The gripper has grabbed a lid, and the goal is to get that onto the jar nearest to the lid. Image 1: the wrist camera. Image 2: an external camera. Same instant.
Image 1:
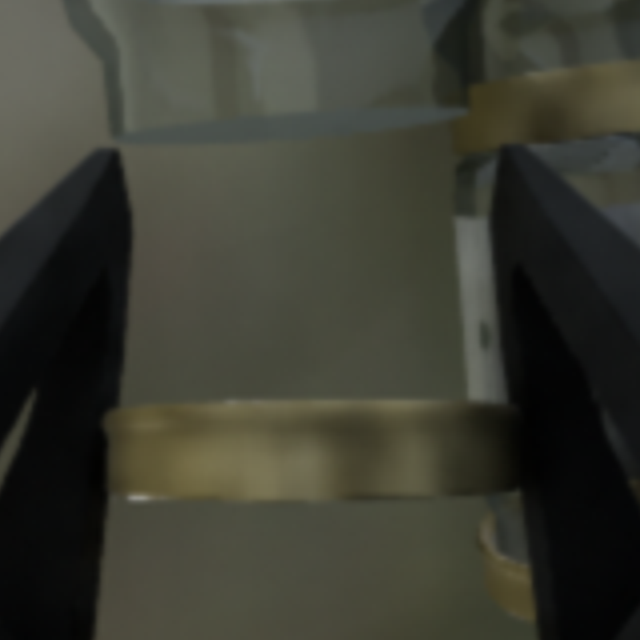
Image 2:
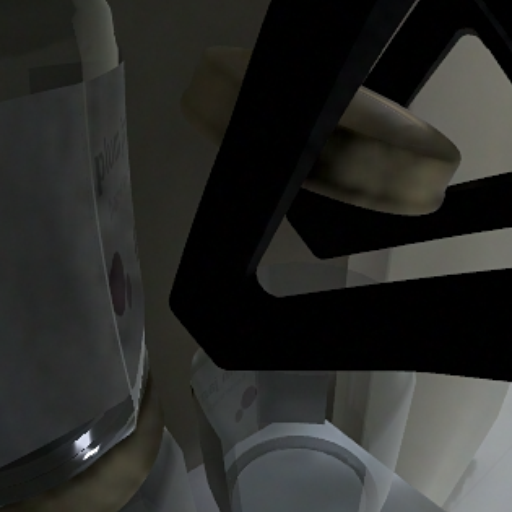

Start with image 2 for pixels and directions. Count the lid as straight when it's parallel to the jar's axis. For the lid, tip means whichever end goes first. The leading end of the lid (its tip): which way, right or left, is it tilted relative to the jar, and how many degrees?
Left, 18°
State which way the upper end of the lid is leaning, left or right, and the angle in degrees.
Right, 18 degrees
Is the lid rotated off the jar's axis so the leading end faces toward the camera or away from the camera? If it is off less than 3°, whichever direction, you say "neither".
neither
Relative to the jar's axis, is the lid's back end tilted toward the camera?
yes
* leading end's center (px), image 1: (312, 420)
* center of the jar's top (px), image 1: (290, 129)
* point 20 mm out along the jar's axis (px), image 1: (304, 303)
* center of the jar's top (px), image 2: (306, 308)
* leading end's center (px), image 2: (315, 142)
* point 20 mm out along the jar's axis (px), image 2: (312, 216)
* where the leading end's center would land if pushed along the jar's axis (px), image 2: (304, 308)
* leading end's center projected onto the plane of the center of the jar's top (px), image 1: (289, 129)
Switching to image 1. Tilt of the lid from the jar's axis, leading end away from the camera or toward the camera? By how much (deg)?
18° away
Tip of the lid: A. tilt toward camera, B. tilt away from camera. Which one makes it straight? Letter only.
A
